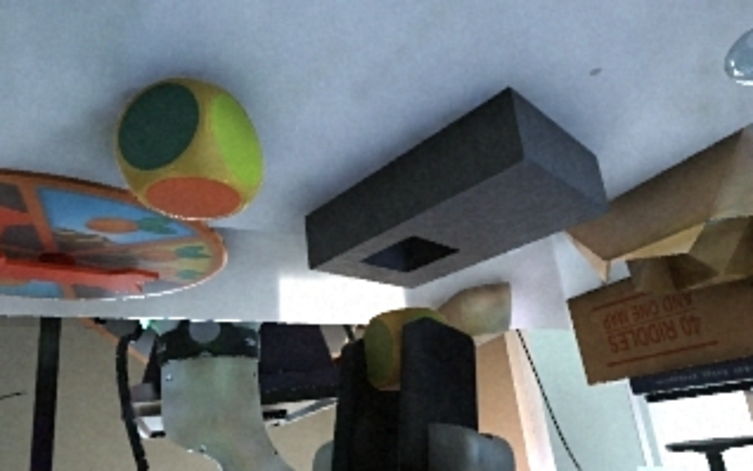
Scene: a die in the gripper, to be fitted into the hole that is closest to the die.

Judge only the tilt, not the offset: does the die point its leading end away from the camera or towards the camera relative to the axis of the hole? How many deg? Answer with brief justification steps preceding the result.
If it were straight, the die would be seen about 77° from end-on
It's seen about 76° from end-on
Its back end leans 77 - 76 = 1° towards the camera, so its leading end points away from the camera
So: Away, 1°
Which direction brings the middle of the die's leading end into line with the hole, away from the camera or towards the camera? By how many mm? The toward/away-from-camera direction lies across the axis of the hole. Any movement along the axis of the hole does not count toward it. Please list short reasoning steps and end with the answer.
Leading end at (403, 316), hole at (409, 256)
Gap along the axis ≈ 17.1 mm
Pushed straight in, it lands at (395, 258)
Its miss has a component of 0.5 px away from the camera
Scale that way ≈ 1.22 px/mm
Offset = 0.5 / 1.22 = 0.4 mm
So: Towards, 0.4 mm
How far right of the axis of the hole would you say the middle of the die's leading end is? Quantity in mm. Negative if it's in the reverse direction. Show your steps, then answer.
Leading end at (403, 316), hole at (409, 256)
Gap along the axis ≈ 17.1 mm
Pushed straight in, it lands at (395, 258)
Its miss has a component of 13.9 px left
Scale that way ≈ 3.51 px/mm
Offset = 13.9 / 3.51 = 4.0 mm
So: -4.0
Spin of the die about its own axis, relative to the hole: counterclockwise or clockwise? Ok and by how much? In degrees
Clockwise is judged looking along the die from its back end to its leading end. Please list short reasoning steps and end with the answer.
Across its leading end, its midline runs from (373, 315) to (431, 317)
Matched to the hole, that would run from (378, 312) to (425, 319)
So it's rolled about 15° counterclockwise
So: Counterclockwise, 15°
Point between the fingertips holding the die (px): (404, 340)
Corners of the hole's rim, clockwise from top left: (357, 261), (412, 235), (461, 250), (407, 273)
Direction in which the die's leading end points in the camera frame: [-0.12, -0.96, 0.26]
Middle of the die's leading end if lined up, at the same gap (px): (417, 314)
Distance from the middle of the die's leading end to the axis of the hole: 4.0 mm
